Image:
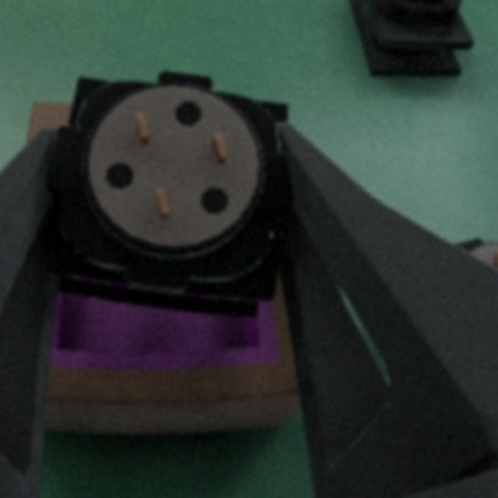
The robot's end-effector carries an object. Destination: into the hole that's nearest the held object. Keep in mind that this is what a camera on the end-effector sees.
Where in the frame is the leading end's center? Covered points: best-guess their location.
(167, 206)
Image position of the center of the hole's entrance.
(152, 258)
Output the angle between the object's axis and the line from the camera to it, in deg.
11°
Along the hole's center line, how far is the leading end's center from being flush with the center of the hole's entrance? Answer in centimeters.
1.8 cm
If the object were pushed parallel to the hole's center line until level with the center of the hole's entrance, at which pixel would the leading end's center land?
(164, 245)
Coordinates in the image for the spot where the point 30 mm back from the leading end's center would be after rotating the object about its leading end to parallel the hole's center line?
(174, 113)
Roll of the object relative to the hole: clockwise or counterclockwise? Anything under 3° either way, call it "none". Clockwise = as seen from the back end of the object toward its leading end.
clockwise
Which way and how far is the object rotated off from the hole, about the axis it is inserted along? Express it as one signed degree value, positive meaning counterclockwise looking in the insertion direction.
-9°
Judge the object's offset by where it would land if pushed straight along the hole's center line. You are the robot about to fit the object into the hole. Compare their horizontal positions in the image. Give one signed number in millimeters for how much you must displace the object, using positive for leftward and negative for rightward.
+2 mm
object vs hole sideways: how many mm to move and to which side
2 mm, left
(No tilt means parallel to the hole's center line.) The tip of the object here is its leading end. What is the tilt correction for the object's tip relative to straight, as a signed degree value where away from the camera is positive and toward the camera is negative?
-22°
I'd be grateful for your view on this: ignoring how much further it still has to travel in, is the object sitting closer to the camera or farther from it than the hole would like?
farther
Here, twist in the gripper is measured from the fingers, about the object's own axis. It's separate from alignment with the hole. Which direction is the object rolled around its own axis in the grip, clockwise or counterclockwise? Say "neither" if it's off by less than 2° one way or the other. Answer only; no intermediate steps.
clockwise
